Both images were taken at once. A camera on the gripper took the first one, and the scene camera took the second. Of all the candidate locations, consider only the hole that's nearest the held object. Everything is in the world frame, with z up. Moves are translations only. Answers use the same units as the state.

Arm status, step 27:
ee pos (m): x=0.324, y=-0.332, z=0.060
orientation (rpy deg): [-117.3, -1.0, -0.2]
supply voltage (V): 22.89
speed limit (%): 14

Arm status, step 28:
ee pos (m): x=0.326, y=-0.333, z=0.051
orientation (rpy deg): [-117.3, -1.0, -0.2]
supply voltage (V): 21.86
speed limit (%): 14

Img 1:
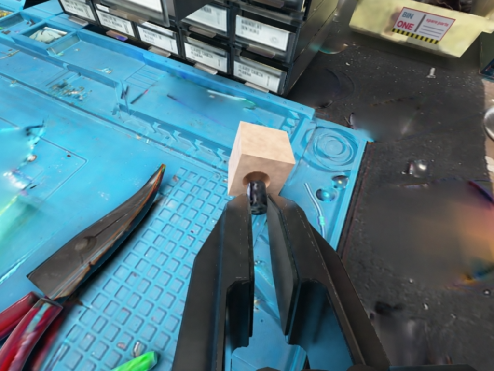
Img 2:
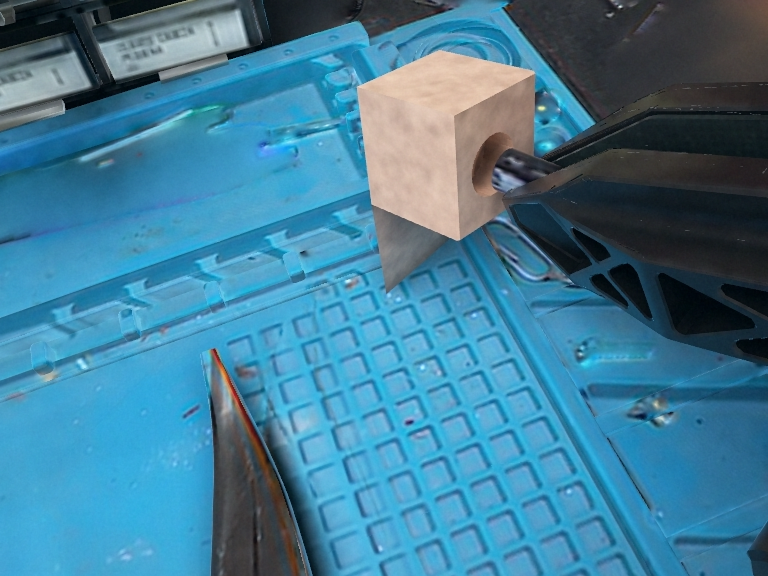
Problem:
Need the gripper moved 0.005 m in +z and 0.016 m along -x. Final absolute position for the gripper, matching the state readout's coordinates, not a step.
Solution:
x=0.310, y=-0.333, z=0.056
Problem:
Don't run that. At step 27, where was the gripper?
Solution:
x=0.324, y=-0.332, z=0.060
